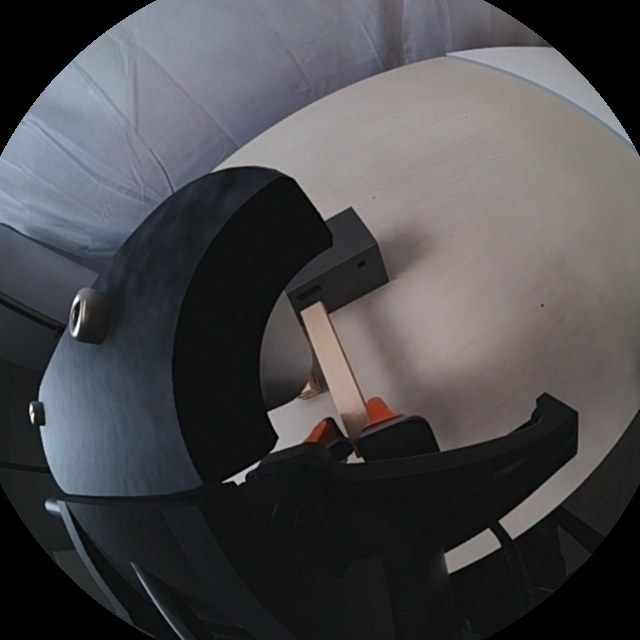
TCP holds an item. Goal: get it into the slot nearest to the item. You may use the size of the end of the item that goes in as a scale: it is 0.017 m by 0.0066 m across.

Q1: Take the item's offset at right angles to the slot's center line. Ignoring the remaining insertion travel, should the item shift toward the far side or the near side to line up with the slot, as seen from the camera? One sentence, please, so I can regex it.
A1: It should shift toward the near side.
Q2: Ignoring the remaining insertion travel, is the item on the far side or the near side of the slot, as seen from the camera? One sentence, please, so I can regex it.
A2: It is on the far side.
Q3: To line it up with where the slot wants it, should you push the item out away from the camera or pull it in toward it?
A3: Pull in
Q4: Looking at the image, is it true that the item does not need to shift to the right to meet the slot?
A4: No
